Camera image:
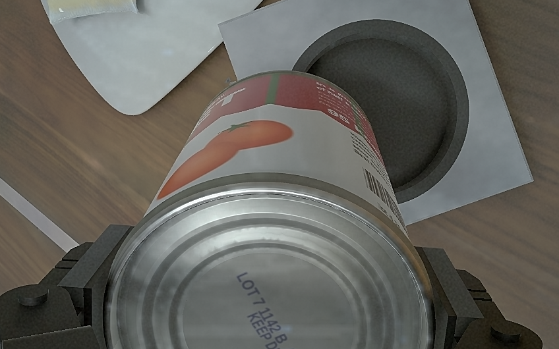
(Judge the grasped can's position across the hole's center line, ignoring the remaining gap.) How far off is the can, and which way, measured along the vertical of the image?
20 mm toward the bottom

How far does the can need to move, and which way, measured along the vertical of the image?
20 mm toward the top

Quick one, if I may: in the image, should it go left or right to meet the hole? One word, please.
right

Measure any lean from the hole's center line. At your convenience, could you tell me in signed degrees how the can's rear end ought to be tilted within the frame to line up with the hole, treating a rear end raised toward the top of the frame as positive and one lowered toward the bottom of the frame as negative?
+19°
